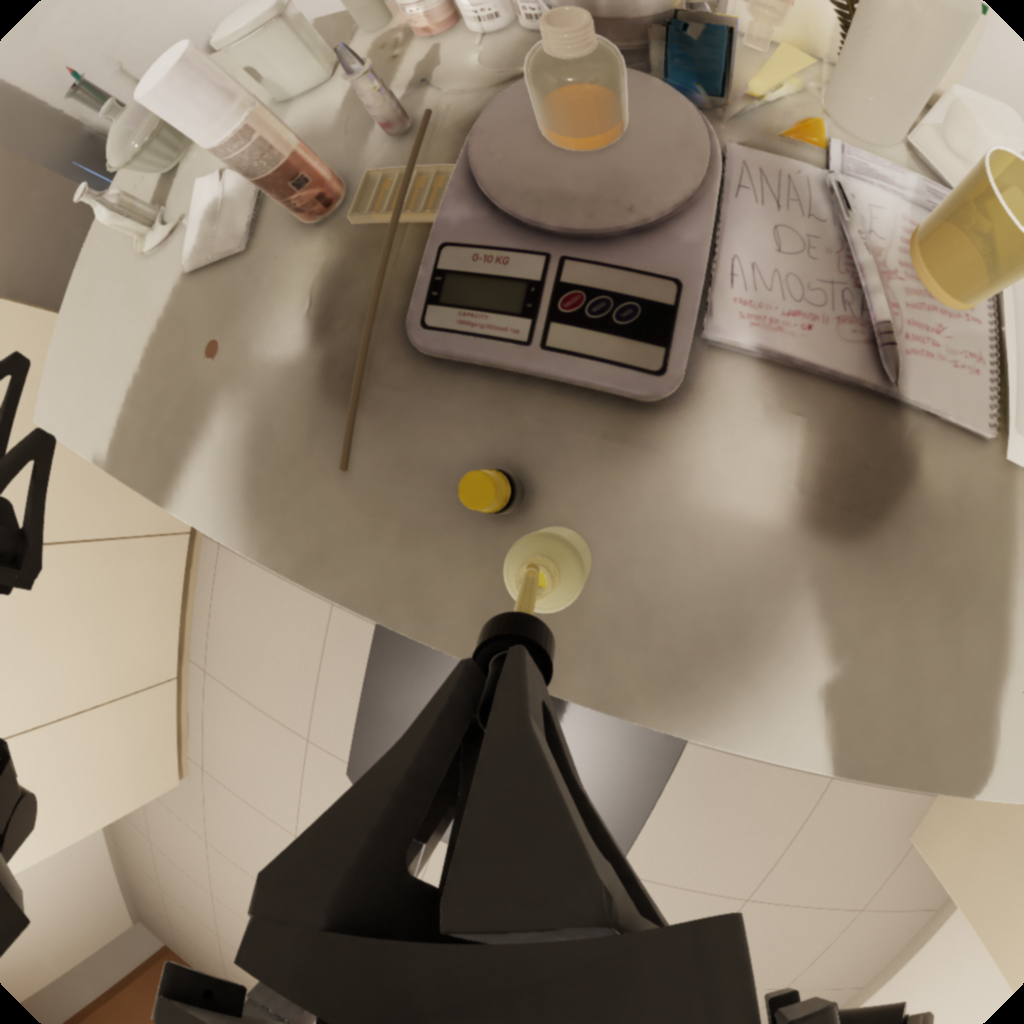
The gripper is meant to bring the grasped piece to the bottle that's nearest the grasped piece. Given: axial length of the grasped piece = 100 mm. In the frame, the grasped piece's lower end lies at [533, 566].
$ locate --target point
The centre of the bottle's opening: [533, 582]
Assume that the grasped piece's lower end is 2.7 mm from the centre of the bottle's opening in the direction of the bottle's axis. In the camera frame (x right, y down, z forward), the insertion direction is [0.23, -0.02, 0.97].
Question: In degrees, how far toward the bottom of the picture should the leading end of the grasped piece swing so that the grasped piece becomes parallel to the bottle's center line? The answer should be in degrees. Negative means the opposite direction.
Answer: 15
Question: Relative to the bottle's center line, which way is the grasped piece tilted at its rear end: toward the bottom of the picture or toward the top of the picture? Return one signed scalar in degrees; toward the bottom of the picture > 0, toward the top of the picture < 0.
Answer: 15
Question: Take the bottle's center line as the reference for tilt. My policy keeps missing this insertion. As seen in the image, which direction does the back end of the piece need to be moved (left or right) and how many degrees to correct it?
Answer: Left, 6 degrees
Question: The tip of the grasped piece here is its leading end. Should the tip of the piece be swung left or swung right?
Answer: It should be swung right.
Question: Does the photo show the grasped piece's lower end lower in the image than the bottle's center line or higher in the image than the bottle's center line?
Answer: Higher
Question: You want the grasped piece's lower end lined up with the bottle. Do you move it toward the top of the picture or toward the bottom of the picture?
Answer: Down
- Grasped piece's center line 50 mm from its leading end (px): [520, 626]
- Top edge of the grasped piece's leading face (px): [533, 560]
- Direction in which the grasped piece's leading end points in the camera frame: [0.12, -0.28, 0.95]
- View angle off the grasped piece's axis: 23°
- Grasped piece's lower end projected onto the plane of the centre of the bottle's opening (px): [534, 565]
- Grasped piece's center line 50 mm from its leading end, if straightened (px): [503, 588]
